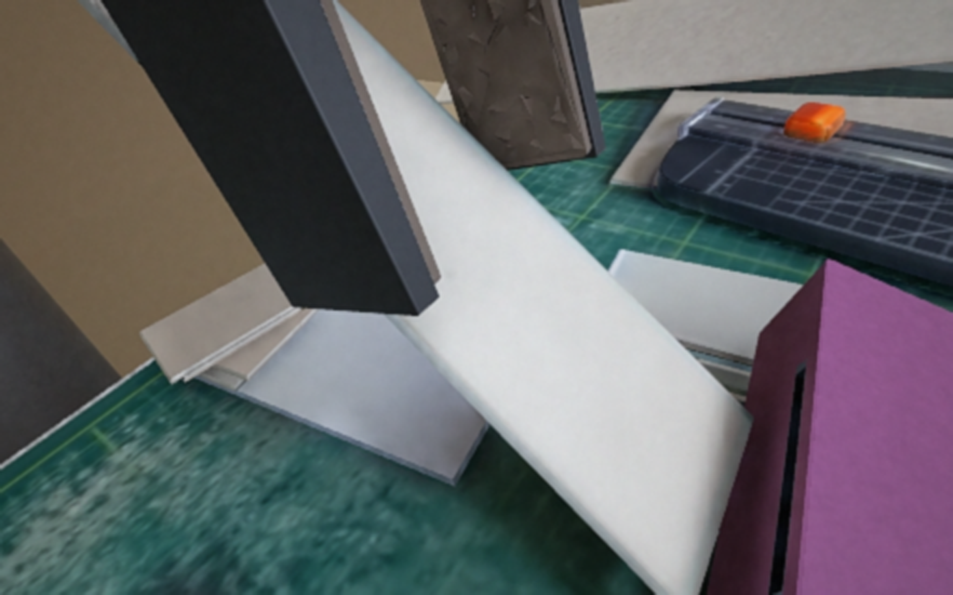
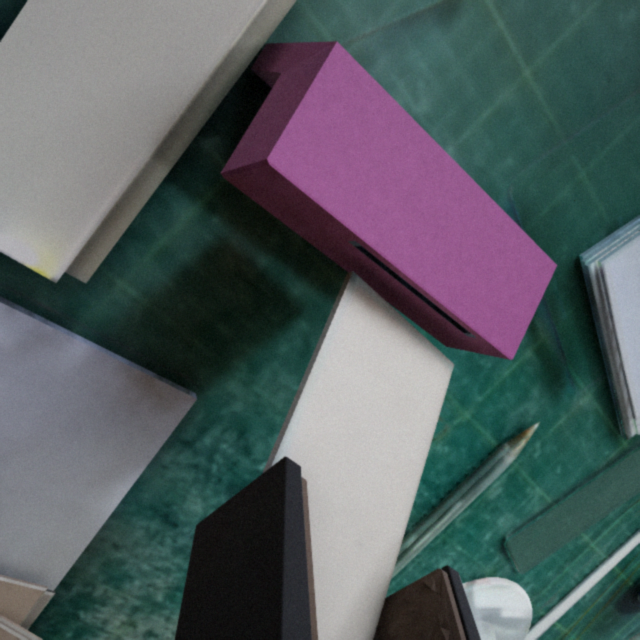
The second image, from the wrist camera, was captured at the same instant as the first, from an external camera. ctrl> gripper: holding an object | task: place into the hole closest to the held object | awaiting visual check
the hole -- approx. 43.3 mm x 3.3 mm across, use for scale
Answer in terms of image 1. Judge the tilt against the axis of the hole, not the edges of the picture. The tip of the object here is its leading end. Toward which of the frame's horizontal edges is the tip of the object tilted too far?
Toward the bottom edge

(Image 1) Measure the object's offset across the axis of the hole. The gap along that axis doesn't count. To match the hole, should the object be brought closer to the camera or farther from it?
Closer

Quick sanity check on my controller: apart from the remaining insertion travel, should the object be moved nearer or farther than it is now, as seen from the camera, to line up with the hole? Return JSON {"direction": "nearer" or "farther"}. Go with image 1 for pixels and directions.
{"direction": "nearer"}

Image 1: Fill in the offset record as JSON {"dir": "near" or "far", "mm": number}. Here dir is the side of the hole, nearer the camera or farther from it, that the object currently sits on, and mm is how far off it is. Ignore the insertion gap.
{"dir": "far", "mm": 3}

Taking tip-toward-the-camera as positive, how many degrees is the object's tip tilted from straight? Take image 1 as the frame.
-12 degrees

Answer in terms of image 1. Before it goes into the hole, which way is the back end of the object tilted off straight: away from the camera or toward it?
The back end is tilted 12° toward the camera.

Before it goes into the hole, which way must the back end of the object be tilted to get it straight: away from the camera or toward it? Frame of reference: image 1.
The back end must be tilted 12° away from the camera.

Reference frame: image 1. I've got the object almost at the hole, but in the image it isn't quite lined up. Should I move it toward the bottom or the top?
top

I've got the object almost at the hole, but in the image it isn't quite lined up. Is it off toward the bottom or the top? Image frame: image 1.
bottom

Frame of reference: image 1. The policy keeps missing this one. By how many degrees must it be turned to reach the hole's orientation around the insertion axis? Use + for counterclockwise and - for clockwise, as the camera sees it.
-3°
